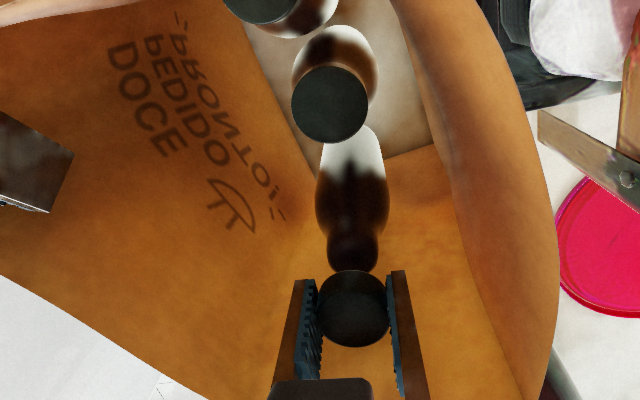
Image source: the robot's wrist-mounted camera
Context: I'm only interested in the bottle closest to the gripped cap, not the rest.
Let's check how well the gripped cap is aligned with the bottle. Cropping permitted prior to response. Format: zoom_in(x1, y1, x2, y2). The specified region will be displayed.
zoom_in(260, 200, 410, 350)
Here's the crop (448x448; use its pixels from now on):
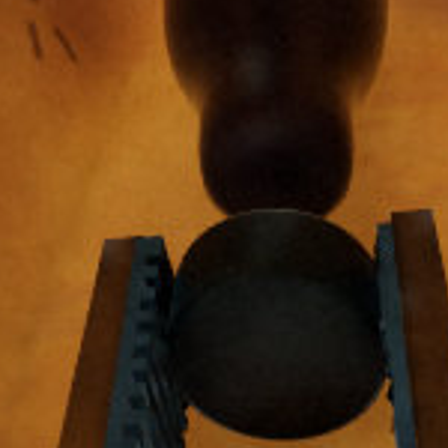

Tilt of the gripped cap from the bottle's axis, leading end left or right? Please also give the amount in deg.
right, 2 deg

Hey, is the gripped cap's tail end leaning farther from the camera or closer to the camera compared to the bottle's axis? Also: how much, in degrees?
0 deg

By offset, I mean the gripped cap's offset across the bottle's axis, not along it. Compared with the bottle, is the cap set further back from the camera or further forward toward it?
Further back

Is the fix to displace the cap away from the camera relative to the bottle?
No

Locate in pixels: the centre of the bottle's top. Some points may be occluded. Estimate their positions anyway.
(276, 184)

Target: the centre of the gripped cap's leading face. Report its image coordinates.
(278, 291)

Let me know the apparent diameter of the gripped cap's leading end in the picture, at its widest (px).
209 px

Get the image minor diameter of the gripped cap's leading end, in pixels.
162 px

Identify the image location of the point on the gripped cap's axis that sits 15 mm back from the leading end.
(276, 363)

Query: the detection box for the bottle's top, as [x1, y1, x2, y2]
[213, 131, 340, 235]

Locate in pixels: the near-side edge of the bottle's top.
(275, 130)

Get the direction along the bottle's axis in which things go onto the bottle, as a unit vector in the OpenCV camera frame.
[0.07, -0.45, 0.89]

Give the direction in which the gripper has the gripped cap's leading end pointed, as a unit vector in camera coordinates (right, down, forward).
[0.10, -0.44, 0.89]

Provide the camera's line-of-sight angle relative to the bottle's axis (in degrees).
36 deg

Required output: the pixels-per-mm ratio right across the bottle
6.0

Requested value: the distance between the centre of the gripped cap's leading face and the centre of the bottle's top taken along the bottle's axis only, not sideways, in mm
21 mm

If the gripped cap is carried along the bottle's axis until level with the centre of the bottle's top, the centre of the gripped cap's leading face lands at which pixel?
(277, 206)
